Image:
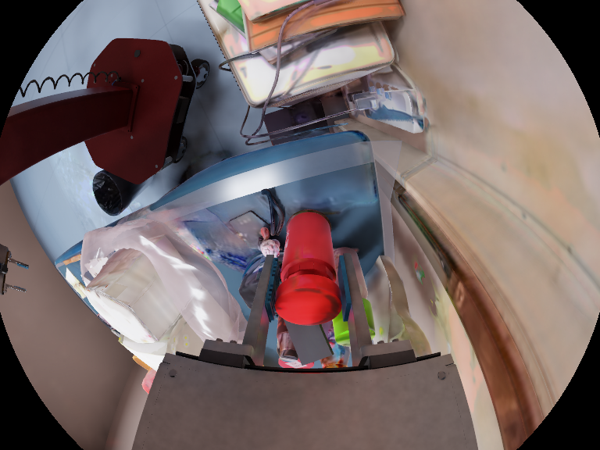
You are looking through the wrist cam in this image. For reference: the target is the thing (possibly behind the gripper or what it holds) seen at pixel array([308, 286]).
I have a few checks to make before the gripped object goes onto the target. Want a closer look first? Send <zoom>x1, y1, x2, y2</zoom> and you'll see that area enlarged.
<zoom>240, 230, 350, 340</zoom>
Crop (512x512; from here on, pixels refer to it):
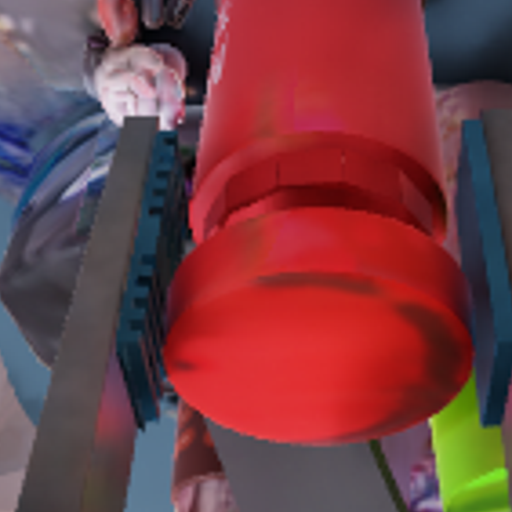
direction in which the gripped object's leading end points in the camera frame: [0.04, -0.54, 0.84]
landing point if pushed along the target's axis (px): (320, 228)

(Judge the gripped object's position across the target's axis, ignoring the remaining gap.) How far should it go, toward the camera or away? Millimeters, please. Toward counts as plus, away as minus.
-9.4 mm

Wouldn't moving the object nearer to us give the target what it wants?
No
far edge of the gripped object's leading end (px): (318, 390)
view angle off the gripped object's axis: 52 degrees
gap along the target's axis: 17.4 mm

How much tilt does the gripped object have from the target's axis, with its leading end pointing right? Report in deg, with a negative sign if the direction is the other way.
0

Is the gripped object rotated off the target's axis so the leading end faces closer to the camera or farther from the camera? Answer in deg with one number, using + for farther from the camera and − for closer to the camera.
-1
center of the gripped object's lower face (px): (319, 308)
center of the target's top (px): (319, 265)
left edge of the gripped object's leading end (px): (168, 304)
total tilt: 1 degree
